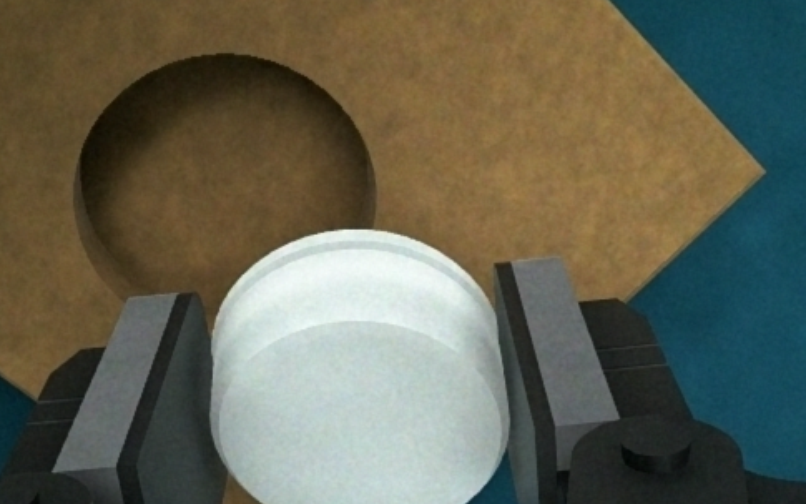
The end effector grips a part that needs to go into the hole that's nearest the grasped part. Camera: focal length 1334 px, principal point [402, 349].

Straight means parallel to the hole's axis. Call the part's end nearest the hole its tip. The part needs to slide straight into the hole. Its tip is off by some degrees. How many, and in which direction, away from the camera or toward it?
9 degrees, toward the camera.
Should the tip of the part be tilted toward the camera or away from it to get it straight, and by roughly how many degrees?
Away from the camera, 9°
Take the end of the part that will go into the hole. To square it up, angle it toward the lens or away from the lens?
Away from the lens
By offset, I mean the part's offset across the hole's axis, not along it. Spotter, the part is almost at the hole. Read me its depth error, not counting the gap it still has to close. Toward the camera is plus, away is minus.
-11 mm
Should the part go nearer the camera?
Yes
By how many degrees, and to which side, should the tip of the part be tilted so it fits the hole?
7° to the left
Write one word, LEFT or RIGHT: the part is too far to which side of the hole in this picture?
RIGHT
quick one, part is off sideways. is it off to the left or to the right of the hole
to the right
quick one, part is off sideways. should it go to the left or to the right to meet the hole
to the left
